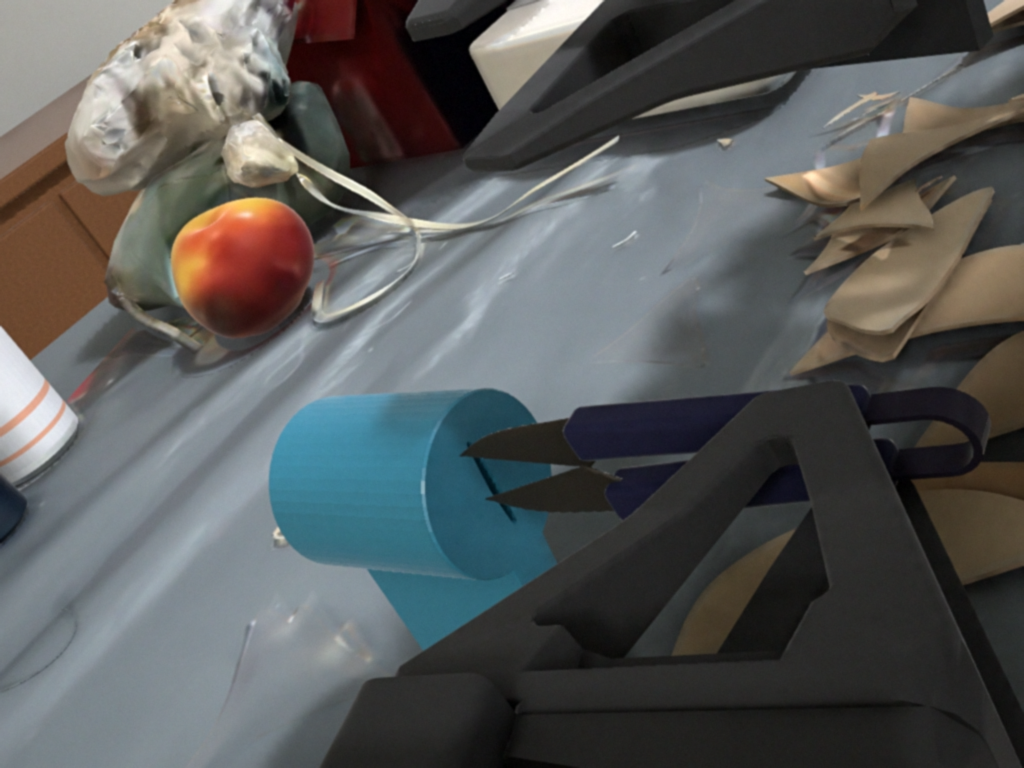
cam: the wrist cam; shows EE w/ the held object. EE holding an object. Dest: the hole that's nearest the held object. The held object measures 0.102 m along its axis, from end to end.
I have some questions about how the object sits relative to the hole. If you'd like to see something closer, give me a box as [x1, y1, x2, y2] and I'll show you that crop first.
[330, 230, 810, 710]
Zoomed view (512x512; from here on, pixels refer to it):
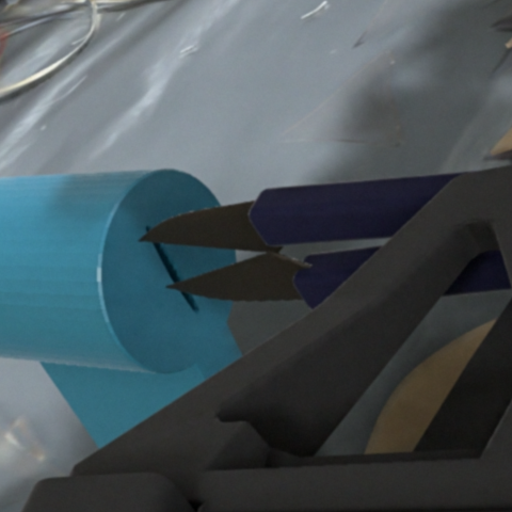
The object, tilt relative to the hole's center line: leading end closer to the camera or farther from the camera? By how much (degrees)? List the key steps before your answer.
If it were straight, the object would be seen about 47° from end-on
It's seen about 46° from end-on
Its tail end leans 47 - 46 = 1° closer to the camera, so its leading end points farther from the camera
Answer: 1° farther
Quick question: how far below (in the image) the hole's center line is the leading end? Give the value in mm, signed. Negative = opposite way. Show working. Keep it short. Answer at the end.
Leading end at (151, 263), hole at (173, 270)
Gap along the axis ≈ 2.3 mm
Pushed straight in, it lands at (142, 263)
Its miss has a component of 6.3 px up in the image
Scale that way ≈ 5.19 px/mm
Offset = 6.3 / 5.19 = 1.2 mm
Answer: -1.2
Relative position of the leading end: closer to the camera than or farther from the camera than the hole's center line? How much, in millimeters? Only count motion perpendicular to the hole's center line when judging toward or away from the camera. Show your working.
Leading end at (151, 263), hole at (173, 270)
Gap along the axis ≈ 2.3 mm
Pushed straight in, it lands at (142, 263)
Its miss has a component of 30.8 px closer to the camera
Scale that way ≈ 3.53 px/mm
Offset = 30.8 / 3.53 = 8.7 mm
Answer: 8.7 mm closer
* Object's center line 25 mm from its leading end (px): (252, 254)
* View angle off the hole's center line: 48°
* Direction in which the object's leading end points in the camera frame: [-0.74, 0.12, 0.67]
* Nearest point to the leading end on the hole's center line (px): (182, 270)
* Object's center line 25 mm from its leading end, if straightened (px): (254, 265)
